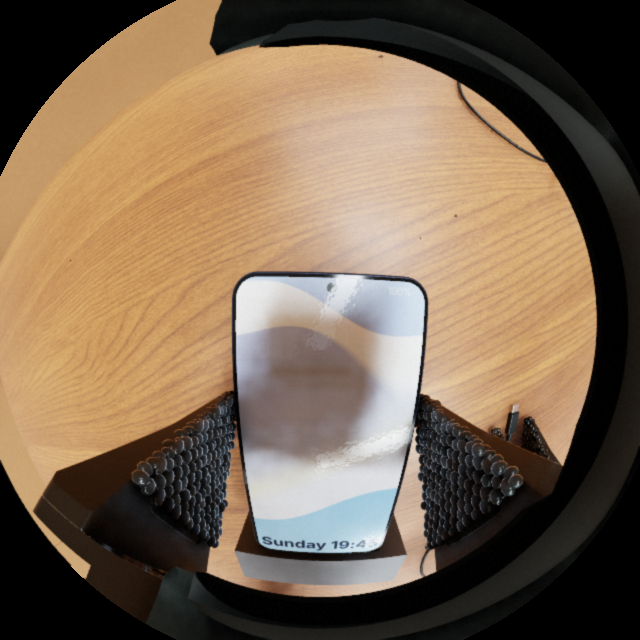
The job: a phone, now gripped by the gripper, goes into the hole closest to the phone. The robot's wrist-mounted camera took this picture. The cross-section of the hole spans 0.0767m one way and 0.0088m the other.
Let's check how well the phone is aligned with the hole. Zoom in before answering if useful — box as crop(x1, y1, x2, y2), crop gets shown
crop(130, 240, 520, 630)
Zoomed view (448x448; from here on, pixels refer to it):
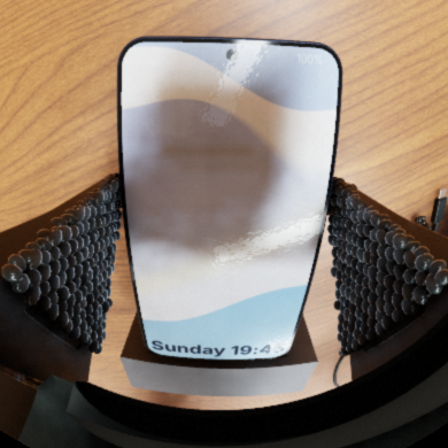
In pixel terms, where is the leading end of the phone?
[217, 355]
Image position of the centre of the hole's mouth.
[217, 354]
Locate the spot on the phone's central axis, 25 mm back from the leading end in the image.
[219, 331]
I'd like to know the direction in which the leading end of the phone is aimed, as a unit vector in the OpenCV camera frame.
[-0.03, 1.00, 0.07]
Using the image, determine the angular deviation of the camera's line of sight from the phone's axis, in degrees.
32 deg
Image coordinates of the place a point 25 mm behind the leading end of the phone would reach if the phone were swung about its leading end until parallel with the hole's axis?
[219, 331]
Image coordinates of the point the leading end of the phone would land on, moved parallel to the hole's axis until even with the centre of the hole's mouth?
[217, 358]
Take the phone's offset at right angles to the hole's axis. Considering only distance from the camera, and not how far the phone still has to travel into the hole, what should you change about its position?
Move it farther from the camera
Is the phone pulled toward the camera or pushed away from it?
pulled
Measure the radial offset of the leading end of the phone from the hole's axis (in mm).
3.4 mm
